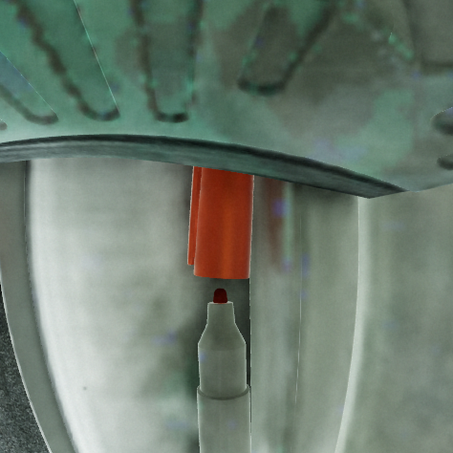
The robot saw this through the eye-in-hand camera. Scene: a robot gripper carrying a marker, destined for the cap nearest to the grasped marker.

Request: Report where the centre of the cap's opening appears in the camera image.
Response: (221, 275)
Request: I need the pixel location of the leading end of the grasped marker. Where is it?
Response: (220, 288)
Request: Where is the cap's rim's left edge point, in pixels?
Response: (197, 274)
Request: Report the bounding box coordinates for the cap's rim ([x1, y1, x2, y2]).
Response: [197, 273, 246, 278]
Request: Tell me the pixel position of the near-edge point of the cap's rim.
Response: (221, 278)
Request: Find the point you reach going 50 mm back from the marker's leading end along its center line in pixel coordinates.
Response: (224, 441)
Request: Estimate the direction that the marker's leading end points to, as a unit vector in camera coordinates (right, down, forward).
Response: [-0.02, -0.99, -0.11]
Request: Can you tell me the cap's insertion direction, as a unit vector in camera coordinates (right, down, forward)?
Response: [0.06, -0.98, -0.16]
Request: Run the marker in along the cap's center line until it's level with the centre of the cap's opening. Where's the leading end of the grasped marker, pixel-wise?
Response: (220, 276)
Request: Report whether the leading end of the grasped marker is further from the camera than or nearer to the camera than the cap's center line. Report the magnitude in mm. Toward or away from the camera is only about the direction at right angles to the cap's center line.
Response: Unclear from this view: probably between 5.0 mm nearer and 9.0 mm further. A closer look or another angle would help.
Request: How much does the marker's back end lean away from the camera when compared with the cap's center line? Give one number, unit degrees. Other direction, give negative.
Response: -4
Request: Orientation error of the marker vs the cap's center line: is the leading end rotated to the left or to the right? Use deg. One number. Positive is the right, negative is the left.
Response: -5
